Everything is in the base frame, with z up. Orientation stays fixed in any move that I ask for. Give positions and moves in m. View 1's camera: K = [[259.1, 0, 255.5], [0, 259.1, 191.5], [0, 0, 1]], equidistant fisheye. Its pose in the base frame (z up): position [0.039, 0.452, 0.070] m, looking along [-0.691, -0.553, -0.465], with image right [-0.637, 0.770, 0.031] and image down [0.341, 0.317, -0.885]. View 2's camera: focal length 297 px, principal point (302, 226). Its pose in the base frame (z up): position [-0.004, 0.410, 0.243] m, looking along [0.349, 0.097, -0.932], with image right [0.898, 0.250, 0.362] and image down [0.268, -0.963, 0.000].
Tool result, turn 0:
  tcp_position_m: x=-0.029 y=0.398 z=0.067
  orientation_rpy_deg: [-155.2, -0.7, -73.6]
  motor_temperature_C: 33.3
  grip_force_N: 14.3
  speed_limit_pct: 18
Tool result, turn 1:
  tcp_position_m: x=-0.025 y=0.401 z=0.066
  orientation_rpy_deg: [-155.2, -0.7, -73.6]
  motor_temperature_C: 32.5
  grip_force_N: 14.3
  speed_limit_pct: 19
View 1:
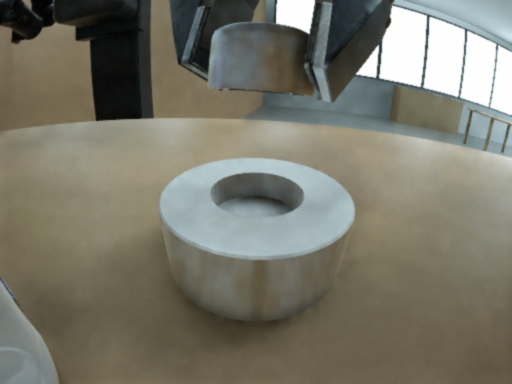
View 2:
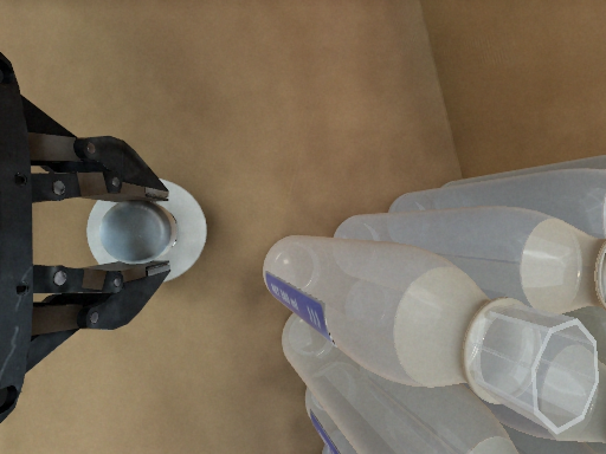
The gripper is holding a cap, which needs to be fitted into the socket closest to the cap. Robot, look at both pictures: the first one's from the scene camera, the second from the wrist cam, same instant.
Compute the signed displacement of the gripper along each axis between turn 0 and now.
x=0.004 y=0.003 z=-0.001
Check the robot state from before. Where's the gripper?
x=-0.025 y=0.401 z=0.066
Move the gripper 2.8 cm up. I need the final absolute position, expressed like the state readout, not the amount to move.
x=-0.025 y=0.401 z=0.094
